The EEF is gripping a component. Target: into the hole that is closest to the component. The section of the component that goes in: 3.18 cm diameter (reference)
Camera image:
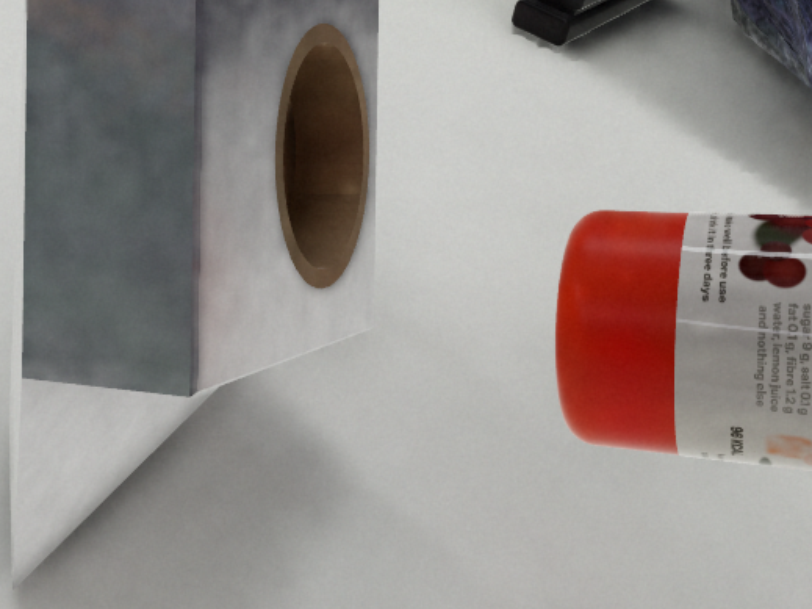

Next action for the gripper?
Shift the component 23 mm toward the top of the picture and 5 mm toward the viewer. Then push it straight in.
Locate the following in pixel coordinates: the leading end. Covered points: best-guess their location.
(571, 324)
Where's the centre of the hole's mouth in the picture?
(326, 156)
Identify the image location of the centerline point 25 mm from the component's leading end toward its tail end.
(771, 339)
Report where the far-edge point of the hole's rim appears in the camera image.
(363, 163)
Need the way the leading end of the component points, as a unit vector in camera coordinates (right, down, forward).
[-0.90, -0.02, 0.44]
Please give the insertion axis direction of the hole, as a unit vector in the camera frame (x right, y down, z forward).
[-0.90, -0.02, 0.44]
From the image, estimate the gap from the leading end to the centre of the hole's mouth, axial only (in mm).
35 mm
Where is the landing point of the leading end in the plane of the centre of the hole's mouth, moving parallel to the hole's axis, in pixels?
(331, 307)
